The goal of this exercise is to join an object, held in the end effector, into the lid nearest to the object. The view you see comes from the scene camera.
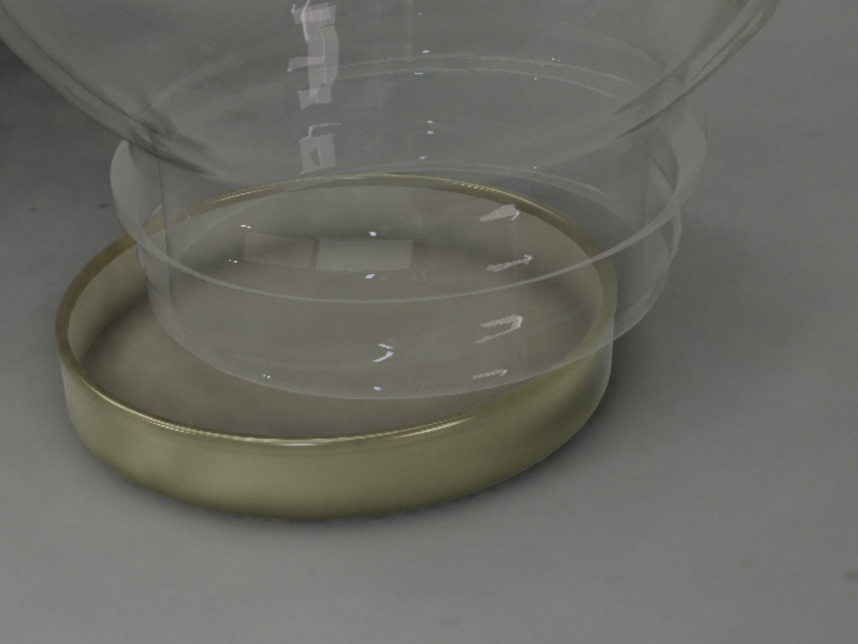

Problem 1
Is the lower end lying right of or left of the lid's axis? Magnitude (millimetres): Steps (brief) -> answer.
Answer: Lower end at (400, 271), lid at (326, 291)
Gap along the axis ≈ 3.7 mm
Pushed straight in, it lands at (401, 300)
Its miss has a component of 73.9 px right
Scale that way ≈ 8.63 px/mm
Offset = 73.9 / 8.63 = 8.6 mm
Answer: Right, 8.6 mm
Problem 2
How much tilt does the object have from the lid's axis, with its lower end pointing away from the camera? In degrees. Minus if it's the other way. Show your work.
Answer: If it were straight, the object would be seen about 62° from end-on
It's seen about 63° from end-on
Its rear end leans 63 - 62 = 1° away from the camera, so its lower end points towards the camera
Answer: -1
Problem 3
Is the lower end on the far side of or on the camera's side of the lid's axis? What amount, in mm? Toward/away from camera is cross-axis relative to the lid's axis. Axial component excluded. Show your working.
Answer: Lower end at (400, 271), lid at (326, 291)
Gap along the axis ≈ 3.7 mm
Pushed straight in, it lands at (401, 300)
Its miss has a component of 14.0 px towards the camera
Scale that way ≈ 4.08 px/mm
Offset = 14.0 / 4.08 = 3.4 mm
Answer: Camera's side, 3.4 mm
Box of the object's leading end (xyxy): [149, 164, 669, 404]
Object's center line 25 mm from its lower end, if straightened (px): (396, 60)
